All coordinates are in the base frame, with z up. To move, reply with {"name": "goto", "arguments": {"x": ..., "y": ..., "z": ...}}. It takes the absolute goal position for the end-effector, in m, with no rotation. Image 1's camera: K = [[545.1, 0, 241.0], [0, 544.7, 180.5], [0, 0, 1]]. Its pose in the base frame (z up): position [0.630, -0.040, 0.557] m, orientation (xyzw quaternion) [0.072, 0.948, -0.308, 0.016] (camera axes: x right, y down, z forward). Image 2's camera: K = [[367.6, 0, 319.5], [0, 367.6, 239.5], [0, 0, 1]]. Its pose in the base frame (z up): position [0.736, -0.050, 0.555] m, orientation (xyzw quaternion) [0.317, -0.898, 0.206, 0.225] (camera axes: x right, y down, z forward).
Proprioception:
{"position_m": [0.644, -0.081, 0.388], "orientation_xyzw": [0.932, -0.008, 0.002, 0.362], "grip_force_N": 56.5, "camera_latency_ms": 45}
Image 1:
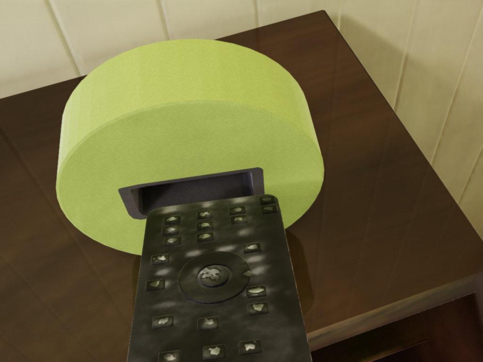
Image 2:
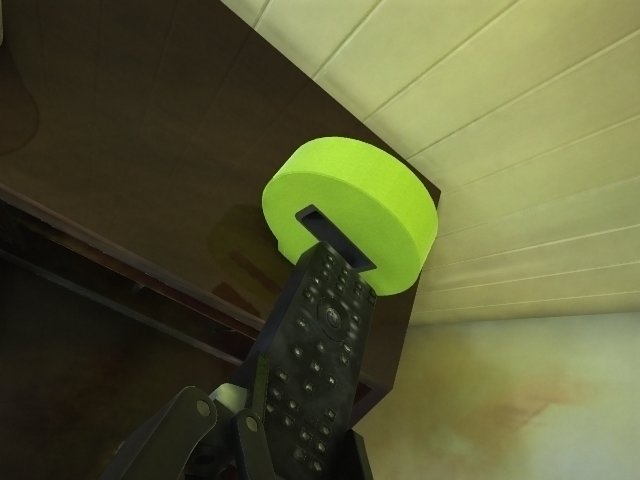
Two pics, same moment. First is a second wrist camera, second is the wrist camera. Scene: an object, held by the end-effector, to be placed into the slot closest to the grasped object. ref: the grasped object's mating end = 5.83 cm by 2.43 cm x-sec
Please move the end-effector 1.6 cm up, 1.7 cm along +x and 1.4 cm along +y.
{"name": "goto", "arguments": {"x": 0.661, "y": -0.067, "z": 0.404}}
